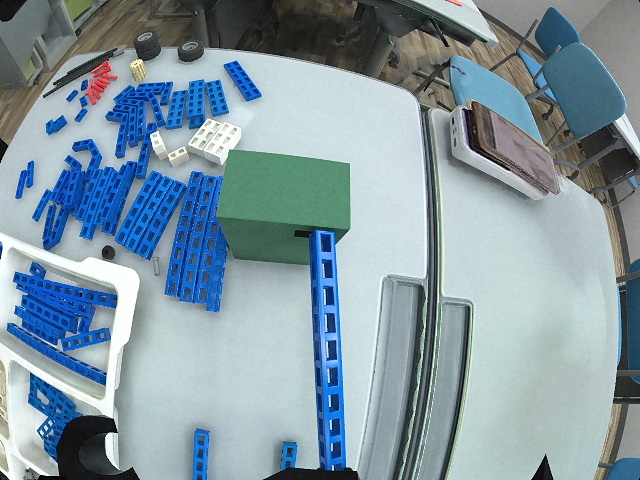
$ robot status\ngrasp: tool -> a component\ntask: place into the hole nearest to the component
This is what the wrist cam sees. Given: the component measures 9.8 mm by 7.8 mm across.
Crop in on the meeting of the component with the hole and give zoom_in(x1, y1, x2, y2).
zoom_in(250, 210, 370, 330)
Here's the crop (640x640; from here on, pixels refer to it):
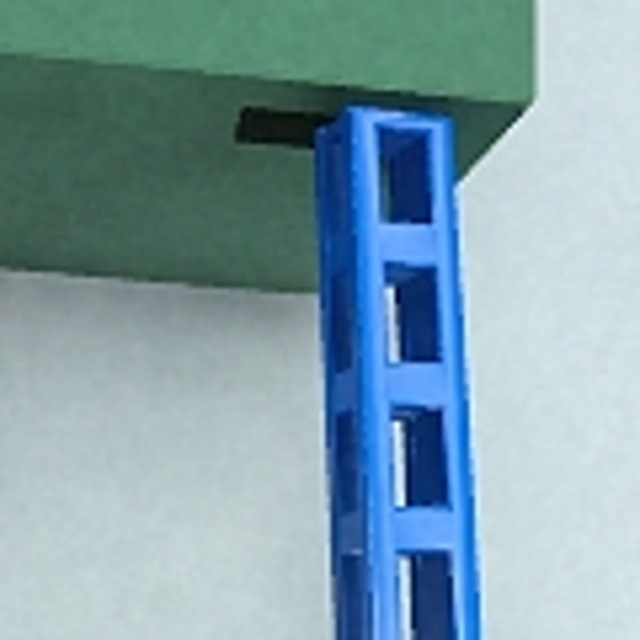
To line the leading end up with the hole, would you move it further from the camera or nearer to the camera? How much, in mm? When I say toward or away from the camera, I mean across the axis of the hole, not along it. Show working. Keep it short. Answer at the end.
Leading end at [382, 124], hole at [302, 130]
Gap along the axis ≈ 0.9 mm
Pushed straight in, it lands at [382, 113]
Its miss has a component of 20.5 px nearer to the camera
Scale that way ≈ 3.64 px/mm
Offset = 20.5 / 3.64 = 5.6 mm
So: Further, 5.6 mm
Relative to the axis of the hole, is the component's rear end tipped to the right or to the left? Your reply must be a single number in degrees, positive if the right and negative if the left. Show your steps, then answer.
Leading end at [382, 124]
30 mm back along its center line: [399, 473]
If it were straight, that would be at [370, 473]
The difference has a component of 29.2 px to the right
At about 12.29 px/mm, that's 29.2 / 12.29 = 2.4 mm
Its rear end leans asin(2.4 / 30) = 5° that way, so its leading end points to the left
So: 5
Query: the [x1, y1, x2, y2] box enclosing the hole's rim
[229, 106, 379, 153]
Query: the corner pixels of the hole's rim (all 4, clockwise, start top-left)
[242, 106], [379, 119], [357, 153], [229, 141]
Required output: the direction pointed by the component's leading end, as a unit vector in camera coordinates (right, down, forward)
[-0.05, -0.95, 0.30]
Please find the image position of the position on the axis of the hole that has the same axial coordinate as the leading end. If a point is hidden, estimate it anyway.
[301, 140]
